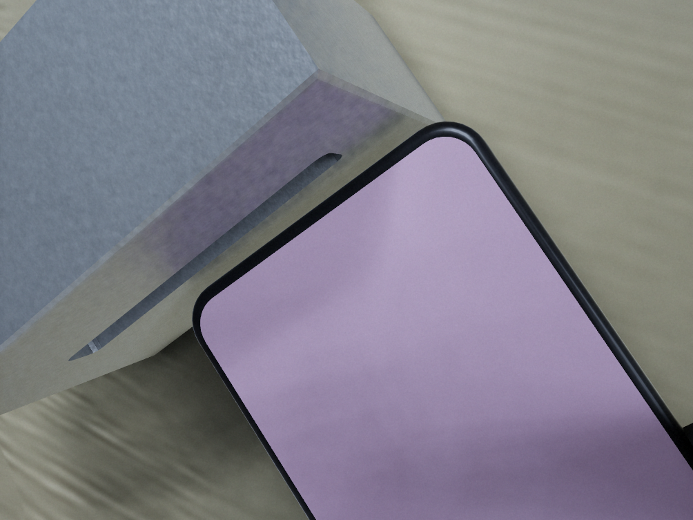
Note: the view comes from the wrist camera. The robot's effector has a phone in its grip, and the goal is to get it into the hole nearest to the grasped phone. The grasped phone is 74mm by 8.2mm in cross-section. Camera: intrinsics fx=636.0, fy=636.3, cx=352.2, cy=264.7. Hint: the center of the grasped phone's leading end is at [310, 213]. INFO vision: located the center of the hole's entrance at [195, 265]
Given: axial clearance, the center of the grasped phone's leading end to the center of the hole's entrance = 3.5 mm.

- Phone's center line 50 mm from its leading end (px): [444, 419]
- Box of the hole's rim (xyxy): [68, 153, 341, 360]
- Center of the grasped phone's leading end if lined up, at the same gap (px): [204, 280]
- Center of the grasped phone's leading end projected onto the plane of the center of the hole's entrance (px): [301, 199]

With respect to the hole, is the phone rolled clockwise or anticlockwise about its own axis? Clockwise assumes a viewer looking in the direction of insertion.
Clockwise

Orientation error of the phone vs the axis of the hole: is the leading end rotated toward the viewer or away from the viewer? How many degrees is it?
Toward, 1°
